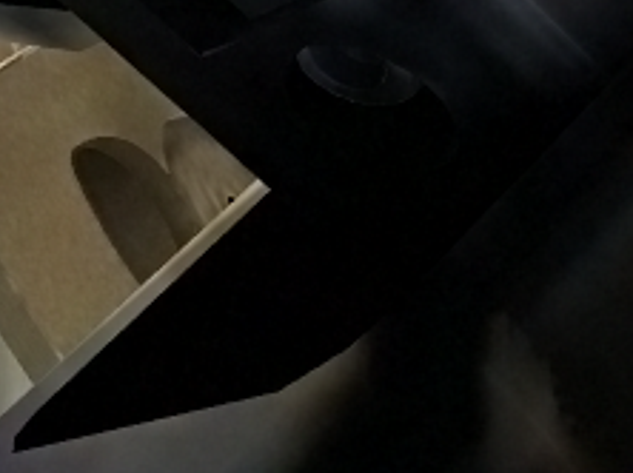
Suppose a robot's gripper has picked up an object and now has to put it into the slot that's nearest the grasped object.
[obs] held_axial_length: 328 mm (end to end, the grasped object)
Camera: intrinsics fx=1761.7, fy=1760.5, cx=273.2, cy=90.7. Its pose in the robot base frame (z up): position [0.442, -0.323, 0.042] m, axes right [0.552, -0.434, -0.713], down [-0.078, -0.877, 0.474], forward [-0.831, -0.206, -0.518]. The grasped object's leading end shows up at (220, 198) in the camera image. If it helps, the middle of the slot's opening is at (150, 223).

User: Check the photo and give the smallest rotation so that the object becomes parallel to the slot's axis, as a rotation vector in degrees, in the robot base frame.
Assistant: [-2, 13, -1]
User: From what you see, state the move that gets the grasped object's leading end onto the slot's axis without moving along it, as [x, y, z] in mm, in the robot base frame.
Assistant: [0.1, -1.2, -1.2]
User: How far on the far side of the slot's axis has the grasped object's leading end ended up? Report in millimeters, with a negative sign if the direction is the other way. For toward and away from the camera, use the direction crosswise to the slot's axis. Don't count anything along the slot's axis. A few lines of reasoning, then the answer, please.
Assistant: Leading end at (220, 198), slot at (150, 223)
Gap along the axis ≈ 25.6 mm
Pushed straight in, it lands at (140, 220)
Its miss has a component of 8.9 px nearer to the camera
Scale that way ≈ 5.97 px/mm
Offset = 8.9 / 5.97 = 1.5 mm
Final answer: -1.5
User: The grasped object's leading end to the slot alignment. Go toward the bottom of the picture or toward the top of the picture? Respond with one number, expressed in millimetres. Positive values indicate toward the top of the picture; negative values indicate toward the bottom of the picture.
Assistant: -0.8
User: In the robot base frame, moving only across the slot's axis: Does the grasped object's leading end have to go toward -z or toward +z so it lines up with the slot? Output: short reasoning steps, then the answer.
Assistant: Move toward the bottom of the picture ≈ 0.8 mm, along [0.11, -0.95, 0.30]
Move further from the camera ≈ 1.5 mm, along [0.03, -0.30, -0.95]
z: 0.8 × 0.3 + 1.5 × -0.95 = -1.2 mm
Final answer: -z
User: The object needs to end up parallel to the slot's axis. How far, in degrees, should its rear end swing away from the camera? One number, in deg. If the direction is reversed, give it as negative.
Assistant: 13
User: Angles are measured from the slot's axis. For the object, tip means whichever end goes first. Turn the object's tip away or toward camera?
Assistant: toward
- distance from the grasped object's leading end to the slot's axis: 1.7 mm
